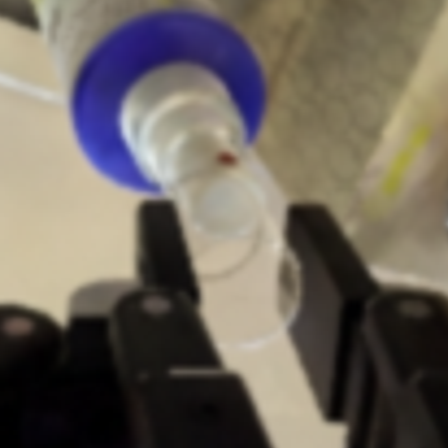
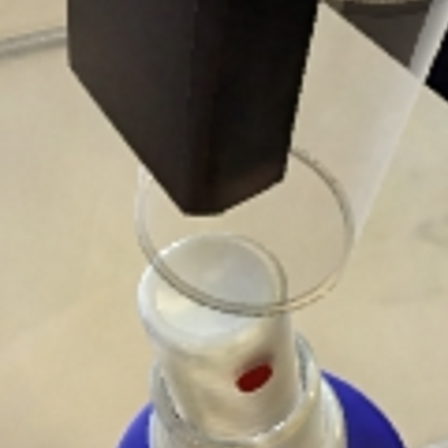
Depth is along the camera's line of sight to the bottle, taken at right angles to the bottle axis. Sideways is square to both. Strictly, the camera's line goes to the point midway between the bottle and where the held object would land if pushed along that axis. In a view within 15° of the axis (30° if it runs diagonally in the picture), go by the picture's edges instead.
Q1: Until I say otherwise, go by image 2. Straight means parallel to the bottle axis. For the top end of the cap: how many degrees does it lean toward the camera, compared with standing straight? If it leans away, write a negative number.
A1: +7.9°

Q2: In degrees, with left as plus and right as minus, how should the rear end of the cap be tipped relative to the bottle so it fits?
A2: +12.1°

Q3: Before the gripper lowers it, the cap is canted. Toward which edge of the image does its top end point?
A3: Right

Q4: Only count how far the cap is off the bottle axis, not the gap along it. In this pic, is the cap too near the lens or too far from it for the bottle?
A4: Too far

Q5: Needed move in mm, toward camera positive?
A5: 4.0 mm

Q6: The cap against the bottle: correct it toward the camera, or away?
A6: toward the camera

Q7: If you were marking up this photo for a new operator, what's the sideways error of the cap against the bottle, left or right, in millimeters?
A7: Right, 4.6 mm

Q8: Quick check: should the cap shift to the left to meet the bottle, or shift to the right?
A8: It should shift to the left.
